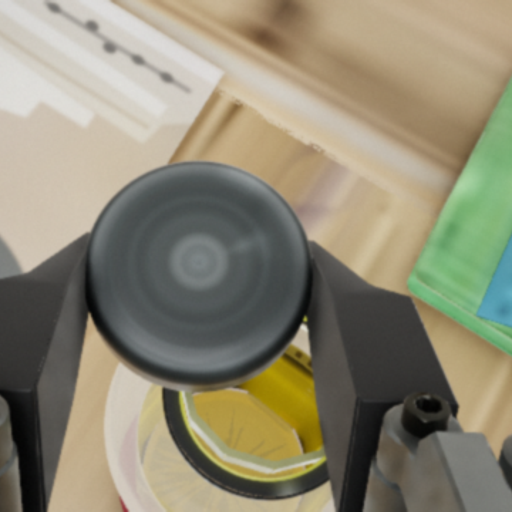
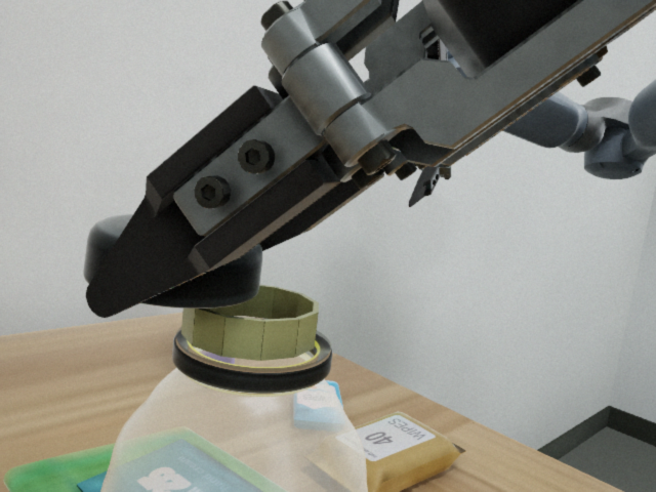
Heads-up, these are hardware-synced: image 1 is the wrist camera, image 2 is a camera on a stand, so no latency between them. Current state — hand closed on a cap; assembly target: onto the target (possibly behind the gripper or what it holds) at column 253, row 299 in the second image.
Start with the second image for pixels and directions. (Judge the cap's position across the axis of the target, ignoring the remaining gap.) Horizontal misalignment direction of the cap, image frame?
left
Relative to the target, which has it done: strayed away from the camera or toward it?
toward
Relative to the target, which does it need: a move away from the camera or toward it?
away
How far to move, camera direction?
7.2 mm away from the camera.
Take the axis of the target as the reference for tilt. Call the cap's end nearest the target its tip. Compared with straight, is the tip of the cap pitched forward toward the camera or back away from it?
The tip is pitched back away from the camera.
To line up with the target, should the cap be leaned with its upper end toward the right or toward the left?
Its upper end should be leaned toward the left.
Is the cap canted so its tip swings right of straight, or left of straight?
Left
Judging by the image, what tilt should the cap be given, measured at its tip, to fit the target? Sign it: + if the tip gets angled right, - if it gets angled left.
2.4°
